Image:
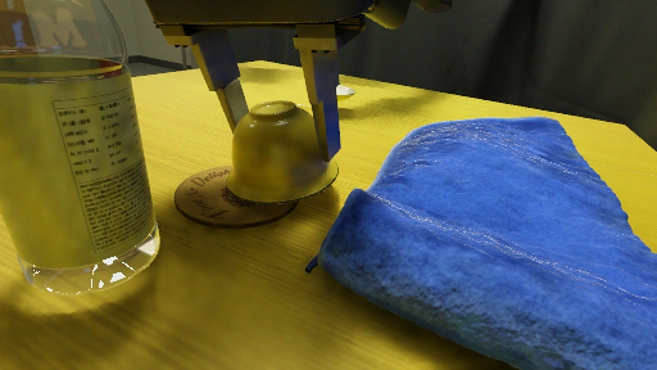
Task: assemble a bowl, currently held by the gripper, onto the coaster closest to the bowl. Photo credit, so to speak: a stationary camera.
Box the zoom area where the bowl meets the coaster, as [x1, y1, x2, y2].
[80, 30, 380, 330]
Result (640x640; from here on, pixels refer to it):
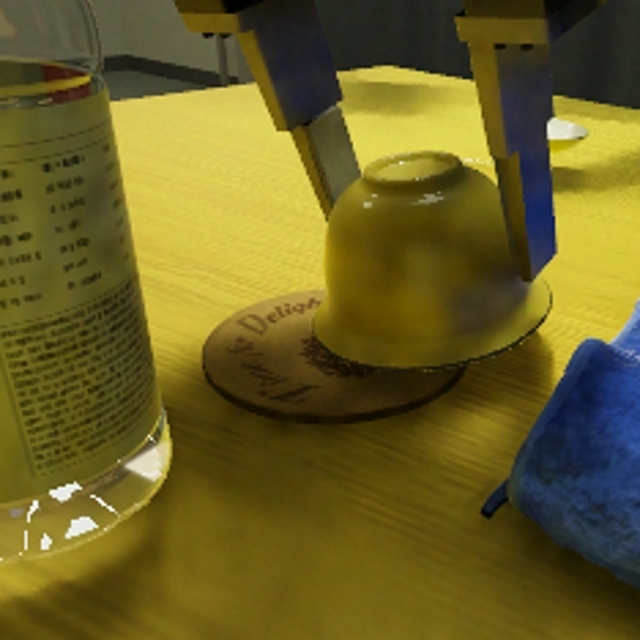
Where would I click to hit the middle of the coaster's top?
[341, 340]
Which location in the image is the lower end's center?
[433, 307]
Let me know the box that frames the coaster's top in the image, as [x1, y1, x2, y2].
[201, 287, 469, 413]
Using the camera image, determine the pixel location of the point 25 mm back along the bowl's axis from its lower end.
[425, 247]
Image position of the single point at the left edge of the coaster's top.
[203, 340]
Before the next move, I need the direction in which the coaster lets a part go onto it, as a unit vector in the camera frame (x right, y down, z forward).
[-0.09, 0.88, 0.46]
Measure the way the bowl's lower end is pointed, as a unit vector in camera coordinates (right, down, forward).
[0.06, 0.86, 0.51]
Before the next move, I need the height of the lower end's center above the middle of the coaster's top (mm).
10
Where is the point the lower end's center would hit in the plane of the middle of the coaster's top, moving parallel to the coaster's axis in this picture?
[433, 329]
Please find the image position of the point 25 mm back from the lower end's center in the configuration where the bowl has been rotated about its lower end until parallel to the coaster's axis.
[435, 246]
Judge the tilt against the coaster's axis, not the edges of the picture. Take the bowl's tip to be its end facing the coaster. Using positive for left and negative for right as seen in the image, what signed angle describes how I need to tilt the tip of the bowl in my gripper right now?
9.1°
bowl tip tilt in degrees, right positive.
9.1
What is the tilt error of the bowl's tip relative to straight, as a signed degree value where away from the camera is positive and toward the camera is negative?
+1.7°
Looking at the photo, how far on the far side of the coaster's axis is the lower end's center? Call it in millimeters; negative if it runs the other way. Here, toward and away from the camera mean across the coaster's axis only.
9
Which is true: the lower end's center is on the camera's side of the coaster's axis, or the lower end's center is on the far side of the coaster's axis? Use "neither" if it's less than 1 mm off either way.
far side
